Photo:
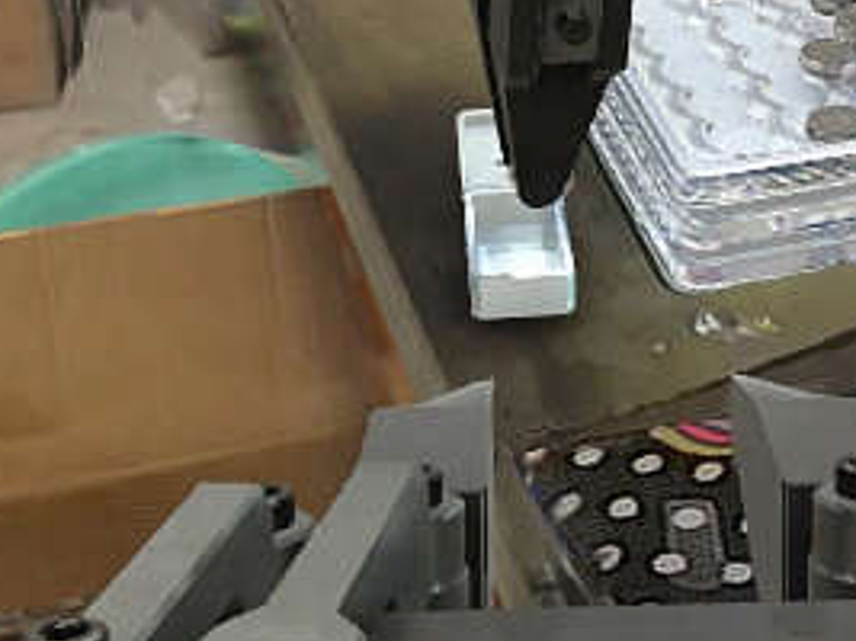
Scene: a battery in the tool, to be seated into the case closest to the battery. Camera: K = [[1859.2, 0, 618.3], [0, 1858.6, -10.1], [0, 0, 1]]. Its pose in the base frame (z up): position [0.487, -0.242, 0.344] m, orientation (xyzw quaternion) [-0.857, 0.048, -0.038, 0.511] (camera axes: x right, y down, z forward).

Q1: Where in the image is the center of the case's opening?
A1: (517, 231)
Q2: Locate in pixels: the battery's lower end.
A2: (539, 184)
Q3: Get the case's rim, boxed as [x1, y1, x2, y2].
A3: [471, 189, 567, 275]
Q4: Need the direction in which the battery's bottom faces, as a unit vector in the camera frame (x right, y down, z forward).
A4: [-0.08, 0.88, 0.47]
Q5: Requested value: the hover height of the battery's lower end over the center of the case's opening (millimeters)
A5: 9.6 mm
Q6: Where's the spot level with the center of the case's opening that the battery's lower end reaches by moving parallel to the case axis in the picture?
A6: (539, 229)
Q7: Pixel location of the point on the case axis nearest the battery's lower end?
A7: (517, 186)
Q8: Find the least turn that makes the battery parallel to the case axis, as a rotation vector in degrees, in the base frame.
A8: [0, -3, 0]
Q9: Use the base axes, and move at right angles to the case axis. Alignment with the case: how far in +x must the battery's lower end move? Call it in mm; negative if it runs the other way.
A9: -3.9
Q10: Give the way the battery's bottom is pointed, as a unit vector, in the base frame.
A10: [-0.06, 0.01, -1.00]
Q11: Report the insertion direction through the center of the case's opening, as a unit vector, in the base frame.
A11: [0.00, 0.00, -1.00]
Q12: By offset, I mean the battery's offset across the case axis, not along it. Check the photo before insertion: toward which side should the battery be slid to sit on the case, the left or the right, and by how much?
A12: The left, 3.9 mm
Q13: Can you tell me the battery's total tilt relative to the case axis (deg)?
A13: 3°
